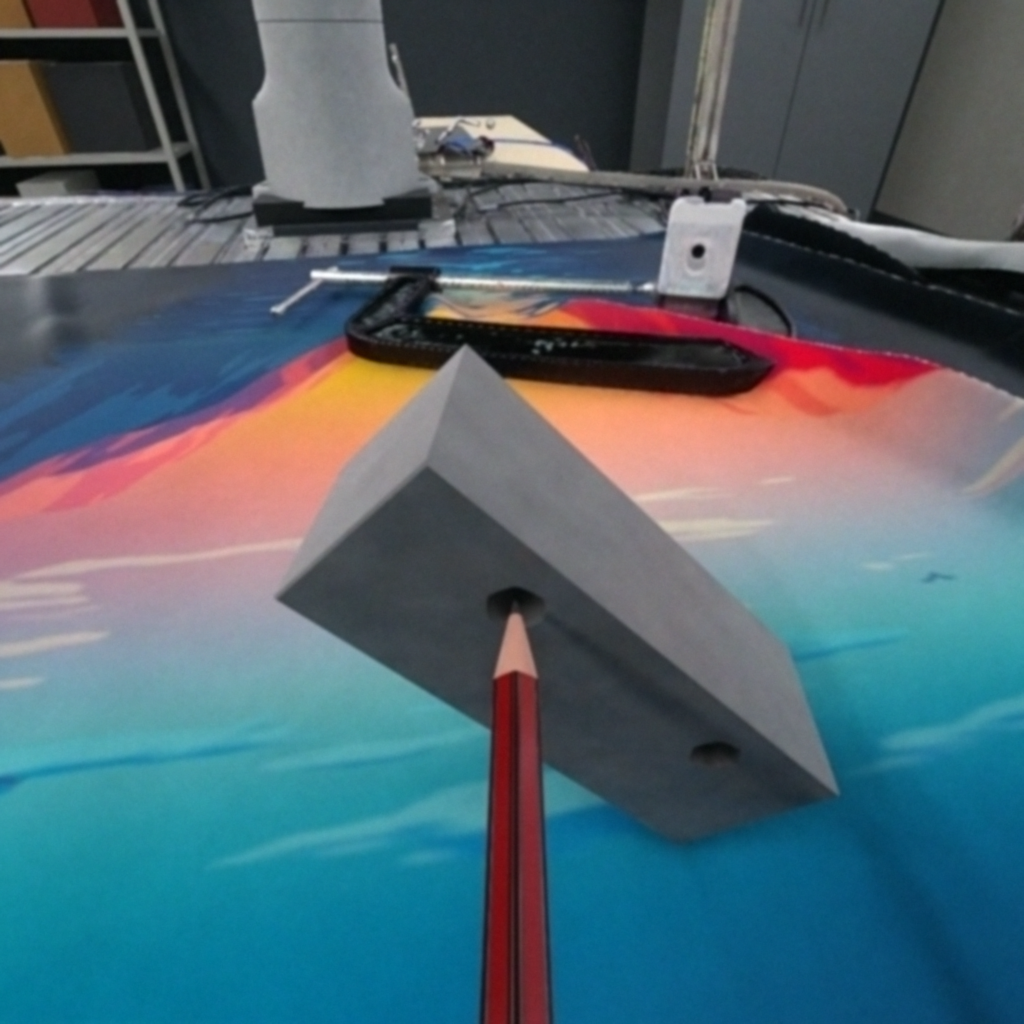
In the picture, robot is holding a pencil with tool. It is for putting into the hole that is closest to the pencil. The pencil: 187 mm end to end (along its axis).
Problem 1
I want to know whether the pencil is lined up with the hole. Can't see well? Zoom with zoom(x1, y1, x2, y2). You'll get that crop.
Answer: zoom(370, 490, 640, 760)
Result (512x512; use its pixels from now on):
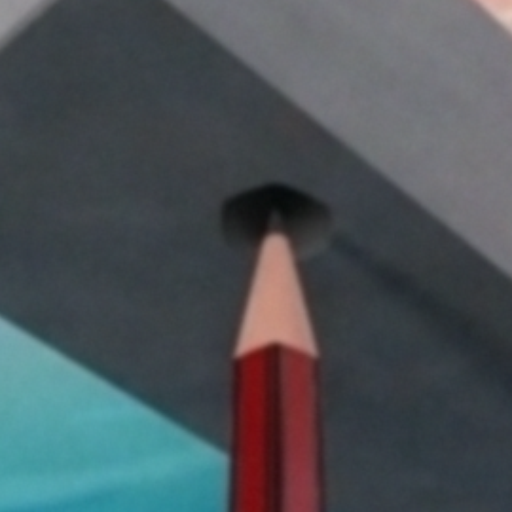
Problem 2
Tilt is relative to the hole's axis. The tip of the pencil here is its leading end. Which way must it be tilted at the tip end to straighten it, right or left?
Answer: right
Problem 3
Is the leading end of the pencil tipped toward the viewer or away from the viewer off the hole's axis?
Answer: Away
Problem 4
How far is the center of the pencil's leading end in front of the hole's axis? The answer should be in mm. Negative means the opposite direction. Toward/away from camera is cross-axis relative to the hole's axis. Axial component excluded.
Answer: 4
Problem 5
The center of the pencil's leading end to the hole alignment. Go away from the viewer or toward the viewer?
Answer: Away
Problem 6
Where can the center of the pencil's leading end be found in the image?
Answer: (275, 211)
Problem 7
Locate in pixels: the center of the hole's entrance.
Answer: (276, 225)
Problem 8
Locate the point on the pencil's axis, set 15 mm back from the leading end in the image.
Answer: (276, 335)
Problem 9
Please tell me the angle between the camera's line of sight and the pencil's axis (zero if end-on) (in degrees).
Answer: 40
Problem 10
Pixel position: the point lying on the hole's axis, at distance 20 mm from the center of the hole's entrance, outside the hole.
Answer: (257, 411)
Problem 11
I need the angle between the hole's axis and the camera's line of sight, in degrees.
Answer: 48
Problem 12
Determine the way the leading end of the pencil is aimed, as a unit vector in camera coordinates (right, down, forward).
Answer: [0.00, -0.53, 0.85]
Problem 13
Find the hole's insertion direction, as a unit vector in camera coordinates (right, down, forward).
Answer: [0.08, -0.62, 0.78]
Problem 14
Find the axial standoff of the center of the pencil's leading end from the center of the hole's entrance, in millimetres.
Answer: 2
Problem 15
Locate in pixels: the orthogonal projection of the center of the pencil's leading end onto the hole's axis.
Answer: (274, 242)
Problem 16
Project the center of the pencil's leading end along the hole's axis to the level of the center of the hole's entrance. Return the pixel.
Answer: (277, 194)
